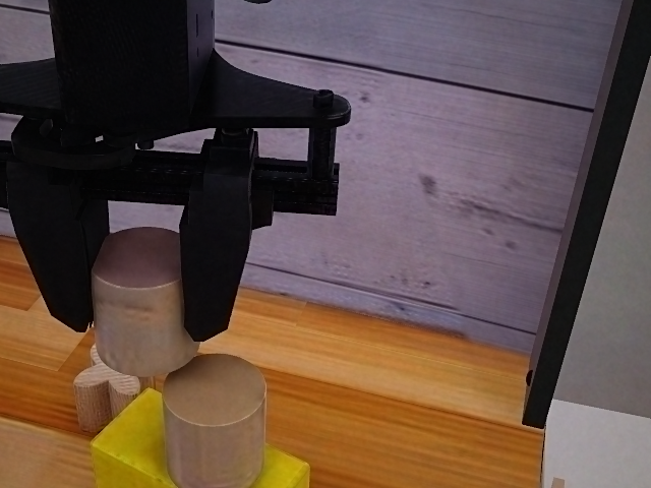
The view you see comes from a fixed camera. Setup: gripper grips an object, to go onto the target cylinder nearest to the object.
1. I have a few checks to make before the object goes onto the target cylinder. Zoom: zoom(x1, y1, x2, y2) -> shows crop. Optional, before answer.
zoom(0, 98, 390, 488)
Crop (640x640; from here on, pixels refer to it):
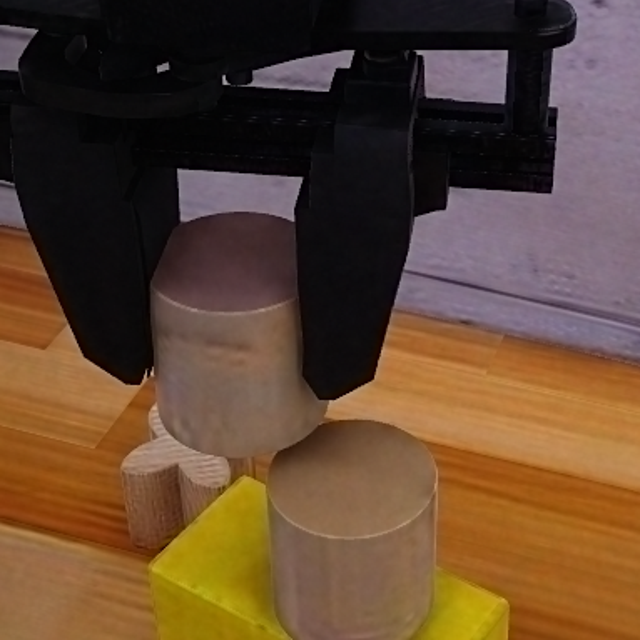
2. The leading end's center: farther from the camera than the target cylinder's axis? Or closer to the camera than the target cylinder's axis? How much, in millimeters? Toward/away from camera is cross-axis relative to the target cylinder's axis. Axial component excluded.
farther, 16.3 mm
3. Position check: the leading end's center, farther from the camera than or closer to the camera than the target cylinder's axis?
farther
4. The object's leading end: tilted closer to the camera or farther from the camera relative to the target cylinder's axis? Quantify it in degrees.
closer, 0.7°
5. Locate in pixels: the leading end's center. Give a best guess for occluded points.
[244, 402]
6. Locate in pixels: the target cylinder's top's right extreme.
[438, 468]
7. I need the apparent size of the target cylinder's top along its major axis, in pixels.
173 px
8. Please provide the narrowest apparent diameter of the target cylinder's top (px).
120 px
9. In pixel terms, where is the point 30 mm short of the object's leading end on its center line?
[235, 261]
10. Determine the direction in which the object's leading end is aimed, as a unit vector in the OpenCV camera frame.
[-0.06, 0.82, 0.56]
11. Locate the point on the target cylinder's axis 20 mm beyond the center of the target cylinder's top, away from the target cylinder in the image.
[351, 384]
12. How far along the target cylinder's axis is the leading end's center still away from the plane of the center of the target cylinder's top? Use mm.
3.1 mm
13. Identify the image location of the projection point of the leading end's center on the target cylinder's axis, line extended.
[352, 461]
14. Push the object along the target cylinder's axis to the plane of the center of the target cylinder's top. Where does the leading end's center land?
[245, 416]
